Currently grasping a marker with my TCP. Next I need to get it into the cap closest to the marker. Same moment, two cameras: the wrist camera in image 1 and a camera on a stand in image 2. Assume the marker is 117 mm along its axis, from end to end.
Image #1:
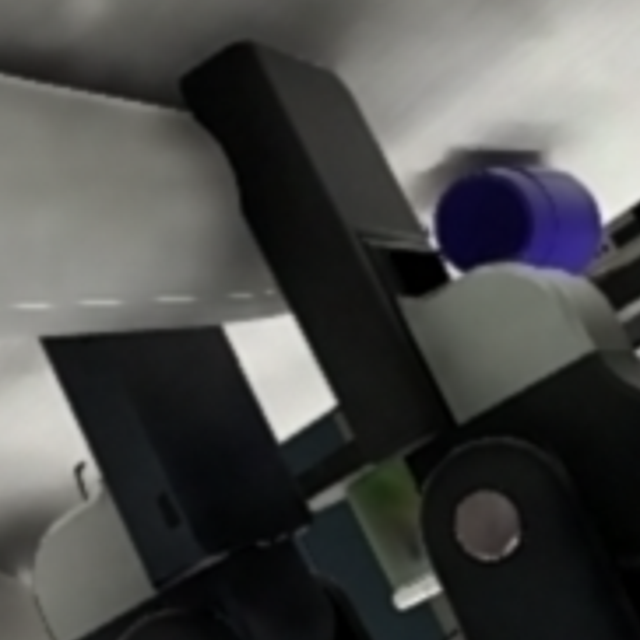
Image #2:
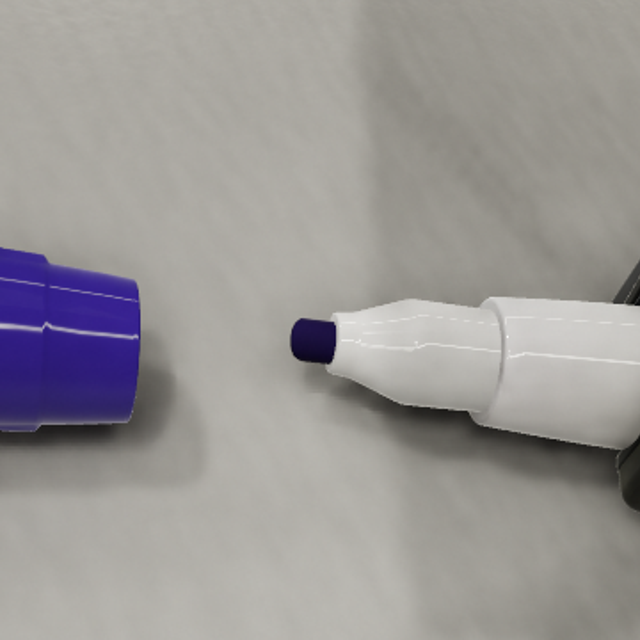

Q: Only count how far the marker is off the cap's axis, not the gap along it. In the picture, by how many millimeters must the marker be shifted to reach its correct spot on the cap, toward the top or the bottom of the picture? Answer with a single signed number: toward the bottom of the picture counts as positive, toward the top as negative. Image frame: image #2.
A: +2.9 mm
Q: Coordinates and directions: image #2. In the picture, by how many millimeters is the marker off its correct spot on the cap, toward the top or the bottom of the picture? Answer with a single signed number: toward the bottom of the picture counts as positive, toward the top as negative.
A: -2.9 mm
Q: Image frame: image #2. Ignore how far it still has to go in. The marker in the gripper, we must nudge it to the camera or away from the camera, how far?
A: To the camera, 1.9 mm.
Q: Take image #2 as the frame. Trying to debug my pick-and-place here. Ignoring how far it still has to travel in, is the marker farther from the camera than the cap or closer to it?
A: Farther
